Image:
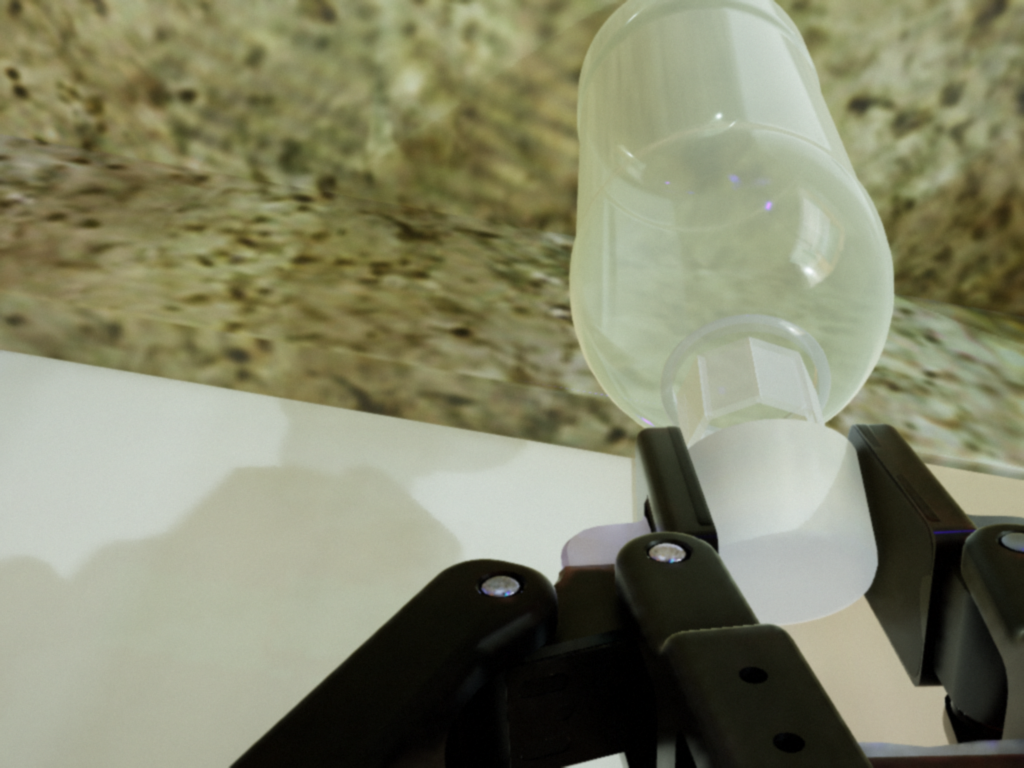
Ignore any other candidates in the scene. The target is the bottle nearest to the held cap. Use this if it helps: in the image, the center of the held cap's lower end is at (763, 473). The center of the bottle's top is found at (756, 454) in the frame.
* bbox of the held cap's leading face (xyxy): [670, 417, 858, 522]
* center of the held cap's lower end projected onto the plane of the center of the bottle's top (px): (760, 453)
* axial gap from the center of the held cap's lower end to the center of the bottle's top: 4.7 mm
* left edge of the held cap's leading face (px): (671, 486)
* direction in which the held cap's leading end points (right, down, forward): [0.01, -0.78, 0.63]
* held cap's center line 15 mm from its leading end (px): (778, 560)
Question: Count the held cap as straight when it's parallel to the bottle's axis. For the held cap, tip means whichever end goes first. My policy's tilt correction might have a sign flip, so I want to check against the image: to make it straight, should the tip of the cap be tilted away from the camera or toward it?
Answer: The tip should be tilted away from the camera.
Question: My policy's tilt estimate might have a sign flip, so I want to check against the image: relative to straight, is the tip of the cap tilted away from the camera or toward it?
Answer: The tip is tilted toward the camera.
